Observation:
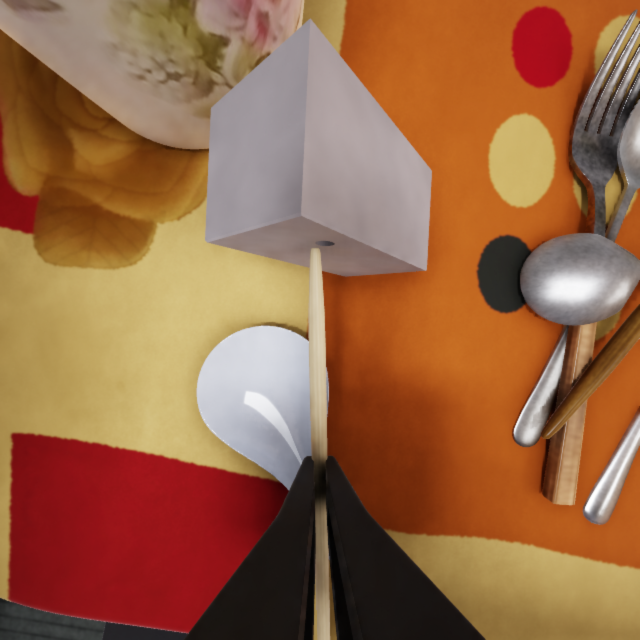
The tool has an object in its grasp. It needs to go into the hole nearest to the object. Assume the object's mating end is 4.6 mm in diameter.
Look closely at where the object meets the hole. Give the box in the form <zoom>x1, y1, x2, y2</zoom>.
<zoom>270, 210, 390, 330</zoom>
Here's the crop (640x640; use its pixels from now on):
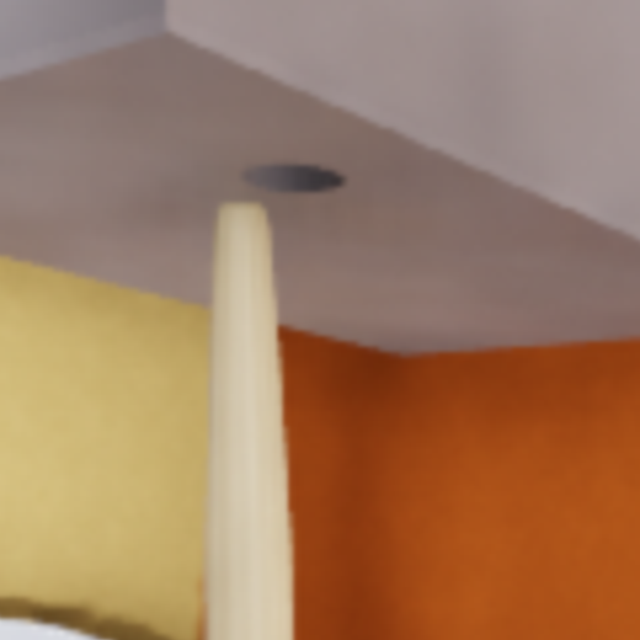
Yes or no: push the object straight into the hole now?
No. Tilt the object's tail end 3.9° left and 15.1° towards the camera, pivoting on its leading end. Shift the object 3 mm right and 2 mm towards the camera. Then push it straight in.
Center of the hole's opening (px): [292, 178]
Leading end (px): [240, 202]
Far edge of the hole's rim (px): [291, 192]
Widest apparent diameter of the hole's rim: 105 px
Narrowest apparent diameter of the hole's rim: 28 px
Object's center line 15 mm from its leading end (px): [247, 489]
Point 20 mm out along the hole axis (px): [273, 579]
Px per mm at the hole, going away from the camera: 5.4
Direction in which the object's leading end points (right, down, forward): [-0.02, -0.96, -0.27]
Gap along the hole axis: 1 mm
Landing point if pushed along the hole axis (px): [241, 187]
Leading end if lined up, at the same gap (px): [291, 194]
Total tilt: 15.6°
